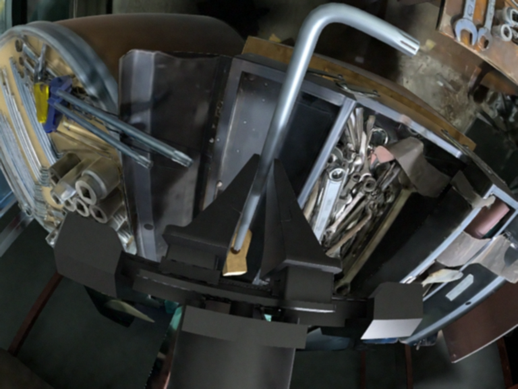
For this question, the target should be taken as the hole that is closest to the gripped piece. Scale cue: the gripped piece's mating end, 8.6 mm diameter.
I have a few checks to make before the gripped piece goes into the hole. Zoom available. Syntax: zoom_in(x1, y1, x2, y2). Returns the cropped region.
zoom_in(180, 210, 280, 310)
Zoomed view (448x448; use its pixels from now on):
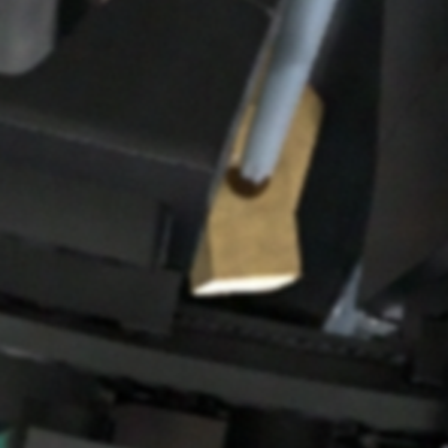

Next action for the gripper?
Tilt the gripped piece's back end 6 degrees to the right and 11 degrees toward the bottom of the picture, pivoting on its leading end. Then guide it straight in.
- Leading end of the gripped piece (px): (255,167)
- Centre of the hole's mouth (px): (247,175)
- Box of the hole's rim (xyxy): [224, 152, 270, 198]
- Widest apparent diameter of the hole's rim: 47 px
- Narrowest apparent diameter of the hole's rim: 44 px
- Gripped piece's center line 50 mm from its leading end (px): (287,72)
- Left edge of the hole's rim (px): (224,173)
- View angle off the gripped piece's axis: 24 degrees
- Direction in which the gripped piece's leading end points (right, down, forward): [-0.21, 0.58, 0.79]

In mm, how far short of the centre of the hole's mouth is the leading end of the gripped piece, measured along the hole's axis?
Hard to tell from this far: about 0 to 13 mm. A closer look would settle it.
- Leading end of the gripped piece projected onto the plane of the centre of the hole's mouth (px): (248,173)
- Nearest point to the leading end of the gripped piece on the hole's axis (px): (254,170)
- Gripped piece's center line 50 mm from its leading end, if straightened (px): (311,116)
